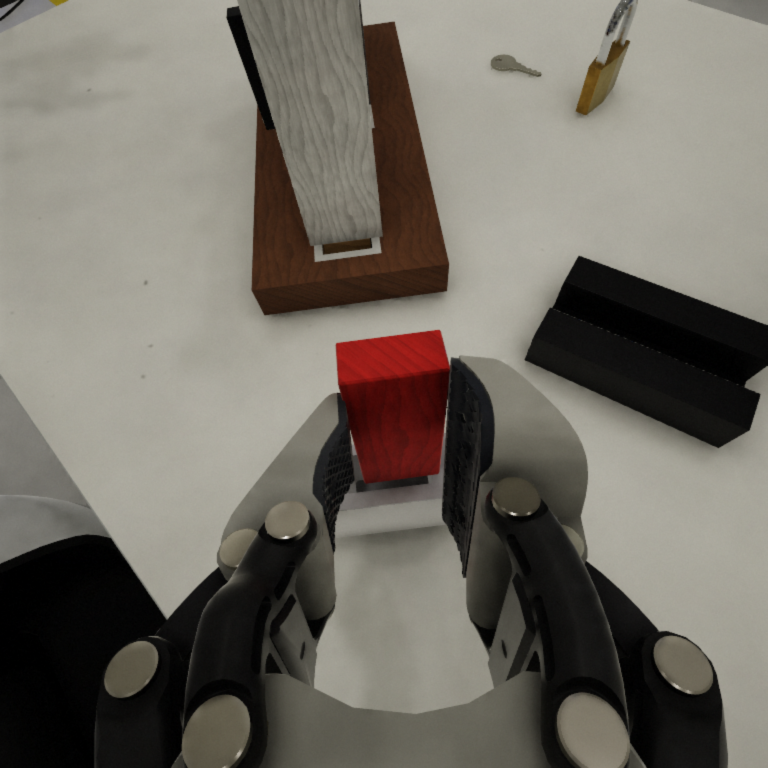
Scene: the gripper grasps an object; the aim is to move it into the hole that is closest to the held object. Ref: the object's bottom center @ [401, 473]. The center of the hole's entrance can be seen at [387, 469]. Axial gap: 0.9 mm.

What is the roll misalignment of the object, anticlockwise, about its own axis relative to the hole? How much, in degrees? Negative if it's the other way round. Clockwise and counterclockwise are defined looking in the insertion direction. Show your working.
Across its bottom, its midline runs from [363, 478] to [438, 468]
Matched to the hole, that would run from [363, 477] to [438, 469]
So it's rolled about 1° anticlockwise
Answer: 1

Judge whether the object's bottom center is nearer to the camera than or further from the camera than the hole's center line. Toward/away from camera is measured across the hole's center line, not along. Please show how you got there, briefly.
Bottom at [401, 473], hole at [387, 469]
Gap along the axis ≈ 0.9 mm
Pushed straight in, it lands at [401, 474]
Its miss has a component of 7.0 px nearer to the camera
Scale that way ≈ 2.61 px/mm
Offset = 7.0 / 2.61 = 2.7 mm
Answer: nearer

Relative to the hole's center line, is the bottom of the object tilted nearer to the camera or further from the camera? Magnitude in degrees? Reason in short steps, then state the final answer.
If it were straight, the object would be seen about 16° from end-on
It's seen about 26° from end-on
Its upper end leans 26 - 16 = 10° further from the camera, so its bottom points nearer to the camera
Answer: 10° nearer

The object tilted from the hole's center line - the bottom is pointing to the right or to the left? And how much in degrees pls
2° left

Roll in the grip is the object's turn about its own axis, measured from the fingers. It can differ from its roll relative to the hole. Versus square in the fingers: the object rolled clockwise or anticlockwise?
anticlockwise
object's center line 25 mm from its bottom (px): [398, 439]
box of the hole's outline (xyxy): [343, 445, 433, 493]
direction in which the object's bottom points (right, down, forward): [0.07, 0.60, 0.80]
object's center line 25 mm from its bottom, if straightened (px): [398, 451]
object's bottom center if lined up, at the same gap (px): [387, 468]
